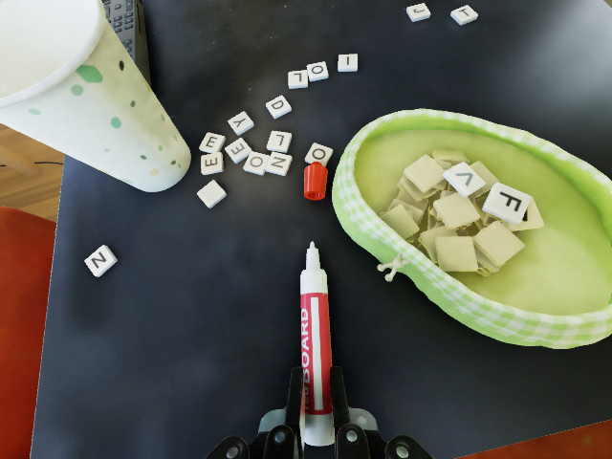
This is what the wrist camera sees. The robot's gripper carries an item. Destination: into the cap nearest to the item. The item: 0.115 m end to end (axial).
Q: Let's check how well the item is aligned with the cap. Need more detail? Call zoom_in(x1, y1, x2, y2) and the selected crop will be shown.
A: zoom_in(220, 160, 350, 290)
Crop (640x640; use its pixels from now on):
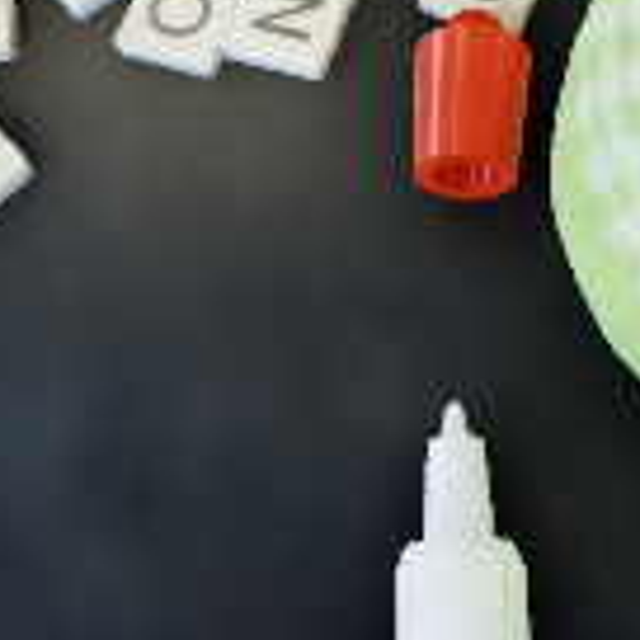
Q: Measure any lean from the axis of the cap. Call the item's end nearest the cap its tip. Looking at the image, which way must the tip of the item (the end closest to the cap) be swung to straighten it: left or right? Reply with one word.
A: right
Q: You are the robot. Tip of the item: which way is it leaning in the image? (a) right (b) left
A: b
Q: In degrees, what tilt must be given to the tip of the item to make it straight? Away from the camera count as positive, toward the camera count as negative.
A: -6.4°
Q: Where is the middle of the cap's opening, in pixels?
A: (465, 177)
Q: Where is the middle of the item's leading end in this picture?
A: (454, 404)
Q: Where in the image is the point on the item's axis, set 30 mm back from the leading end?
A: (462, 605)
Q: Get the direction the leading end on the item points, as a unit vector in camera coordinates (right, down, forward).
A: [-0.03, -0.91, 0.42]
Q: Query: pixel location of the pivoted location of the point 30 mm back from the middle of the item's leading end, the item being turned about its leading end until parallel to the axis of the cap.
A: (441, 609)
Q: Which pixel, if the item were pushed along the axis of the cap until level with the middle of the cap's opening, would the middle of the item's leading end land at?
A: (468, 179)
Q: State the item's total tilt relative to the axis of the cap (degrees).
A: 8.4°
